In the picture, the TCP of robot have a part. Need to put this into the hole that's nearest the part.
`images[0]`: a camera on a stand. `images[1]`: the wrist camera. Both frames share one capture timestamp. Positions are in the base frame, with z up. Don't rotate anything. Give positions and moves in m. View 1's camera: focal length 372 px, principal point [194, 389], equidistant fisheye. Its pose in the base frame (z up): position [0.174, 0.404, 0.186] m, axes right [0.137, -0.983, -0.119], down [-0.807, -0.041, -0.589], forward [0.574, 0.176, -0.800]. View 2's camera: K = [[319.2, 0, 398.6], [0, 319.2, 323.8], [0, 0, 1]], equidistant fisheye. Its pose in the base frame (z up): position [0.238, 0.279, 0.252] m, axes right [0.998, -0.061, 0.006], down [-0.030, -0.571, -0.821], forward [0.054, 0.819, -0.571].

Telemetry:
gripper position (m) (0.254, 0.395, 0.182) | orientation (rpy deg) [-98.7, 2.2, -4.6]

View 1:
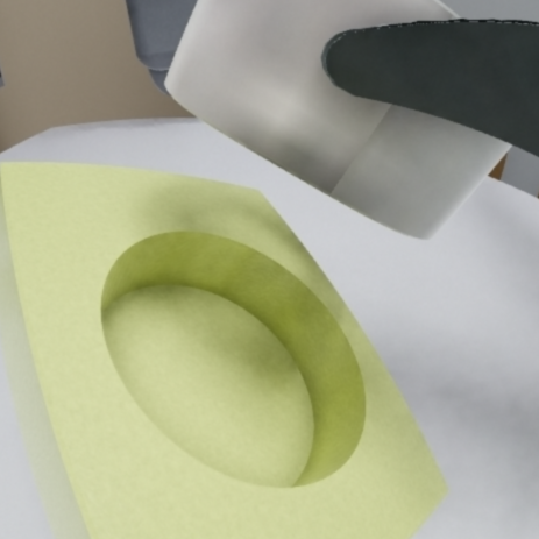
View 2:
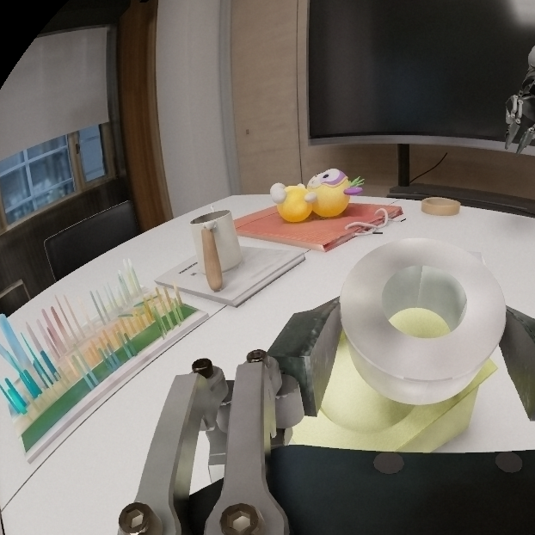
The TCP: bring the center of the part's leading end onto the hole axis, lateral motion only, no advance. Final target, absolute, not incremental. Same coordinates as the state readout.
(0.228, 0.389, 0.178)
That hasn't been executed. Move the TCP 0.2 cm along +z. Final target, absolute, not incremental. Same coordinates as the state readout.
(0.254, 0.395, 0.184)
